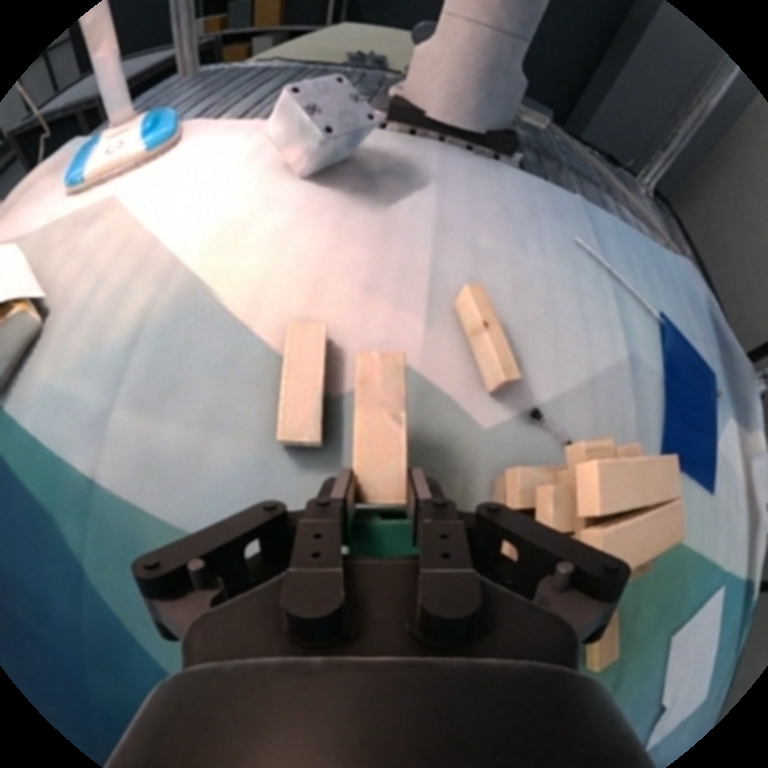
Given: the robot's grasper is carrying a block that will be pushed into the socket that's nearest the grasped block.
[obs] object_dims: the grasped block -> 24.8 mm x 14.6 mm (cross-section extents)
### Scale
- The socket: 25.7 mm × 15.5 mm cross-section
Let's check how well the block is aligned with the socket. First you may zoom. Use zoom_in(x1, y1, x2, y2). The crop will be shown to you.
zoom_in(230, 250, 520, 540)
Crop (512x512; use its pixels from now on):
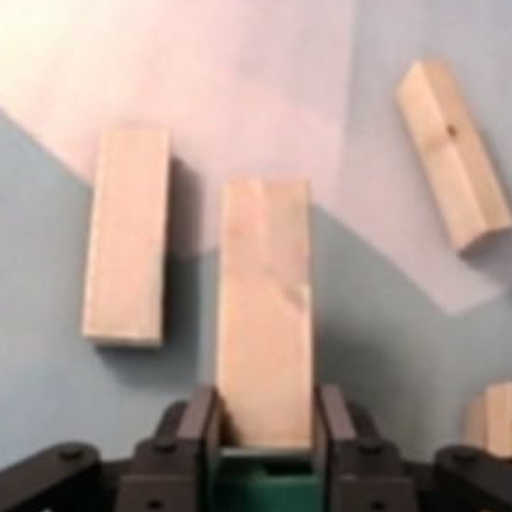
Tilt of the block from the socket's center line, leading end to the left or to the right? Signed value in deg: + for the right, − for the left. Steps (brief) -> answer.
Leading end at [265, 448]
50 mm back along its center line: [267, 269]
If it were straight, that would be at [269, 262]
The difference has a component of 3.9 px to the left
At about 3.63 px/mm, that's 3.9 / 3.63 = 1.1 mm
Its tail end leans asin(1.1 / 50) = 1° that way, so its leading end points to the right
Answer: +1
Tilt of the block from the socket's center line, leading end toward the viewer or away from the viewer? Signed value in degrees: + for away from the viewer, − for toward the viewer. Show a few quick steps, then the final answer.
If it were straight, the block would be seen about 78° from end-on
It's seen about 89° from end-on
Its tail end leans 89 - 78 = 11° away from the viewer, so its leading end points toward the viewer
Answer: -11
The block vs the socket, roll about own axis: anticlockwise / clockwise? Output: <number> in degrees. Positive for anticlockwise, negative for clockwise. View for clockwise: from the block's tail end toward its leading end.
-13
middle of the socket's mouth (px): [312, 468]
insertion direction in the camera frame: [-0.02, 0.99, -0.16]
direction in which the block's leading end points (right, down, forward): [-0.01, 0.94, -0.35]
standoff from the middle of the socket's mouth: 4.7 mm
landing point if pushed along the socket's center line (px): [265, 465]
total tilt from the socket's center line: 11 deg
